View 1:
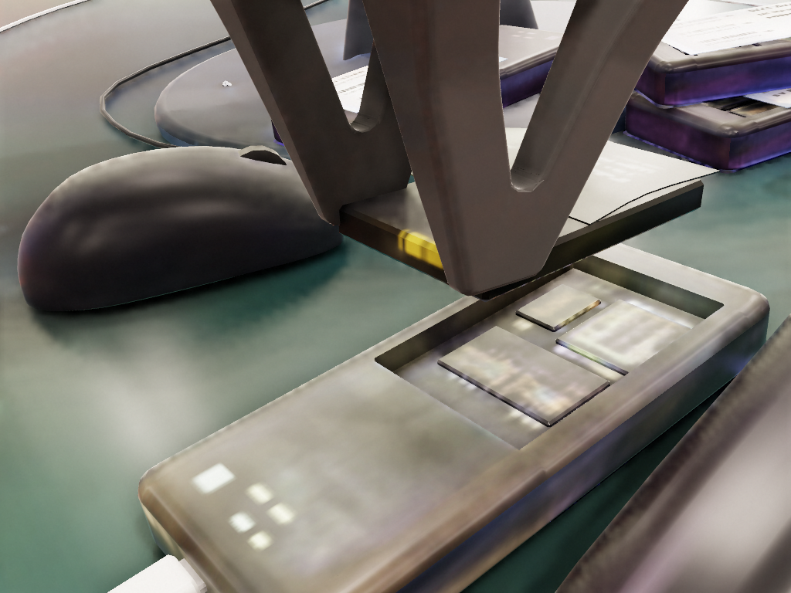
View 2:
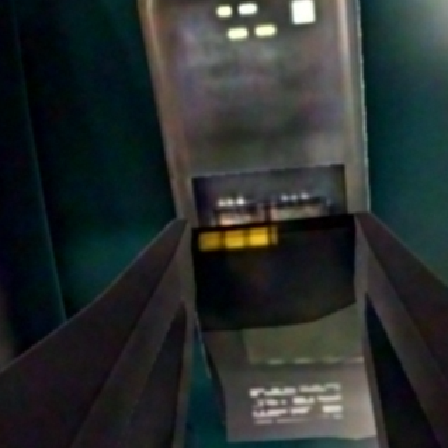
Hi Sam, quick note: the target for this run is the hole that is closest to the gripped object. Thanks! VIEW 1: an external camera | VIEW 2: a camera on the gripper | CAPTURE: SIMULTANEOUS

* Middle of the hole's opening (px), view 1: (550, 331)
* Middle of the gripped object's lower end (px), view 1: (523, 222)
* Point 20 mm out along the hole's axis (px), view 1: (548, 234)
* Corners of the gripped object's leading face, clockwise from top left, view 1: (336, 235), (550, 164), (702, 209), (485, 305)
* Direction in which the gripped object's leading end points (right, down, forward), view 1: [0.02, 0.89, 0.45]
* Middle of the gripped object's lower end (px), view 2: (283, 318)
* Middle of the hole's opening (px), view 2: (278, 268)
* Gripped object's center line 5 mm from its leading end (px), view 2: (284, 336)
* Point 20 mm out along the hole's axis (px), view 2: (280, 323)
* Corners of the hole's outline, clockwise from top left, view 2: (189, 177), (345, 162), (358, 349), (221, 360)
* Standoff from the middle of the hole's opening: 23.9 mm
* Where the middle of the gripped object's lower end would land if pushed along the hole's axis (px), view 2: (281, 252)
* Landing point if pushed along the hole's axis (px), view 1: (528, 340)

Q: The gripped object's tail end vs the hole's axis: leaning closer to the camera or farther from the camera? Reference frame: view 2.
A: Farther

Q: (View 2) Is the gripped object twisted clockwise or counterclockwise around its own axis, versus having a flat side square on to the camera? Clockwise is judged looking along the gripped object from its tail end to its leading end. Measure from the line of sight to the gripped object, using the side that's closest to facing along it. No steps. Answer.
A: Counterclockwise

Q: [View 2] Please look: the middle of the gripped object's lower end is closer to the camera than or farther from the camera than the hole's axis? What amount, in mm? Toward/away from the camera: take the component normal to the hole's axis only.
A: Closer, 4.9 mm

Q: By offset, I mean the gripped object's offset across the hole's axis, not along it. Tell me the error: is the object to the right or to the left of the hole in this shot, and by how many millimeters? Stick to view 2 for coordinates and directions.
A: To the right, 0.7 millimeters

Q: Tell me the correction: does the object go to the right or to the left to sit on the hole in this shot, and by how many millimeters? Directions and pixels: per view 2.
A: To the left, 0.7 millimeters

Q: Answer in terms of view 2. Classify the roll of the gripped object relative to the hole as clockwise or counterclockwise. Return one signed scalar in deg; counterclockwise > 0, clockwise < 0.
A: 1
